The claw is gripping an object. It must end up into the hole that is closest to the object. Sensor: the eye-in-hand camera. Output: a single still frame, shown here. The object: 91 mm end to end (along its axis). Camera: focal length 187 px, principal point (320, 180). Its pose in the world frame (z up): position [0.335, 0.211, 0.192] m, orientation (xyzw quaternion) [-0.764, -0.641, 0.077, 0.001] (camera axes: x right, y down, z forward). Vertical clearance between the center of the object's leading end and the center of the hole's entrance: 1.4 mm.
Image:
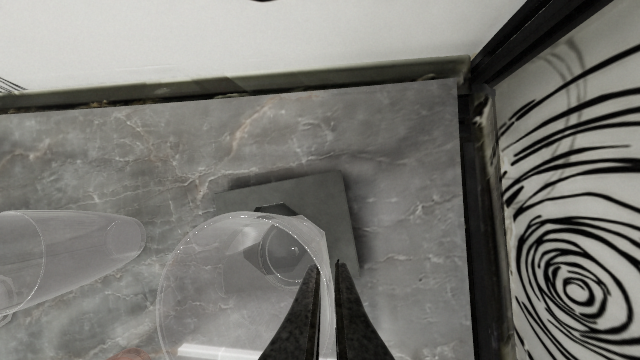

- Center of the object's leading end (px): (293, 251)
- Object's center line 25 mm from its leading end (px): (285, 259)
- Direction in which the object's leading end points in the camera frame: [0.12, 0.10, 0.99]
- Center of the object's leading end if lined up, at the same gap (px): (273, 238)
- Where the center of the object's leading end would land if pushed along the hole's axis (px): (294, 250)

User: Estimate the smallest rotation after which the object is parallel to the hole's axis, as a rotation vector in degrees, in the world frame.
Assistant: [0, 0, 0]

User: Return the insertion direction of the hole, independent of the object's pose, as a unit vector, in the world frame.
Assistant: [0.00, 0.00, -1.00]

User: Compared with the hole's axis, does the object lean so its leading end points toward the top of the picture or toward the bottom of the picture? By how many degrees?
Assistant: 0 degrees

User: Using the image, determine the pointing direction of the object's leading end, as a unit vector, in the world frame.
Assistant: [0.01, 0.00, -1.00]

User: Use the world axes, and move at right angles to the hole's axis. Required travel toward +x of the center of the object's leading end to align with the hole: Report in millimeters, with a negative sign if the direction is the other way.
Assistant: -13.6

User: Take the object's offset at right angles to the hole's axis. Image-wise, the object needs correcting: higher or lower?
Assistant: Higher

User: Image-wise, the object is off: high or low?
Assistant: Low
